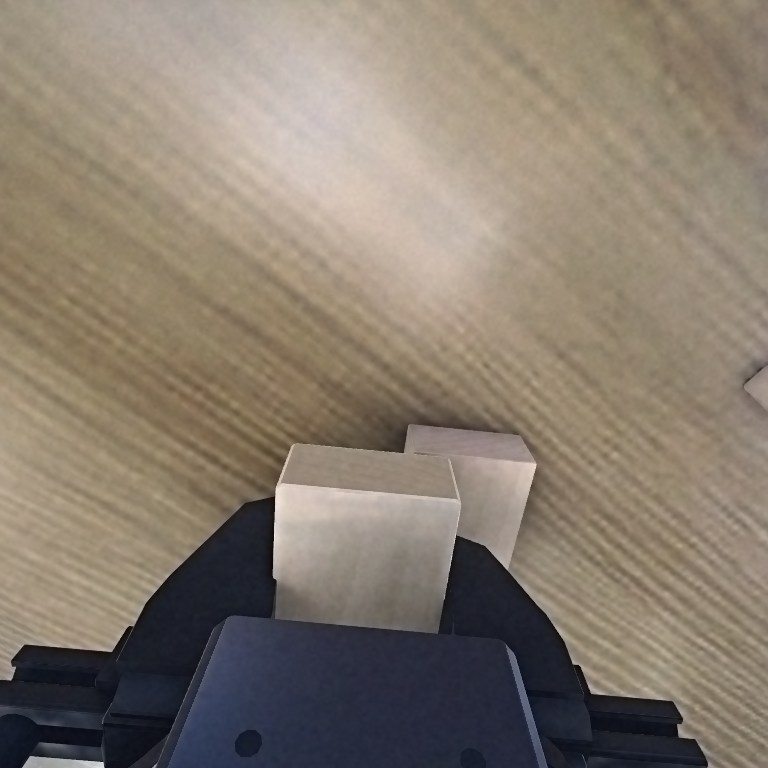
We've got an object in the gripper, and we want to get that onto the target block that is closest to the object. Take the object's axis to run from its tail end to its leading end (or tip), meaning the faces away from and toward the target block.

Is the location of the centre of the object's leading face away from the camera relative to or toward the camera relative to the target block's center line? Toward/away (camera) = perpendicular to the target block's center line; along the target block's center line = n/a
toward
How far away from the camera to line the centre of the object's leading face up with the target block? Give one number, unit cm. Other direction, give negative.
1.66
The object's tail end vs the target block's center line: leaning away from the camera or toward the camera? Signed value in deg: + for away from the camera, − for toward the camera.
-2
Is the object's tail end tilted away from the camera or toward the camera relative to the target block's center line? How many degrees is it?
2° toward
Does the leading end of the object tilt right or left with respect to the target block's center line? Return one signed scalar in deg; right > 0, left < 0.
1
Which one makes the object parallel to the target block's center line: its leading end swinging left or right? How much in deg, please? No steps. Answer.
1° left
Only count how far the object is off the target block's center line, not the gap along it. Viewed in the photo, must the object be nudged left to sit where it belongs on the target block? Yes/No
No
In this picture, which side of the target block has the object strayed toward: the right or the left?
It has strayed toward the left.
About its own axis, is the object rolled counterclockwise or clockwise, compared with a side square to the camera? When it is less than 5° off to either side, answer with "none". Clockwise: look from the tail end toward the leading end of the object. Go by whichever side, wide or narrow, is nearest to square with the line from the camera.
none
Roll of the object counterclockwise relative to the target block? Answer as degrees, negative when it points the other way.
1
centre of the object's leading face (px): (357, 584)
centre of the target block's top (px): (453, 561)
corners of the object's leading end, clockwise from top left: (291, 440), (450, 455), (410, 699), (280, 690)
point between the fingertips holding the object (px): (360, 550)
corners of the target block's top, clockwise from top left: (412, 450), (539, 463), (486, 653), (379, 645)
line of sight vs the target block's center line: 42°
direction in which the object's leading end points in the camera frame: [0.00, -0.34, 0.94]
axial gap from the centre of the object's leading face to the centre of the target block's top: 2.20 cm
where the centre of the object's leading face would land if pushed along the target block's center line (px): (359, 516)
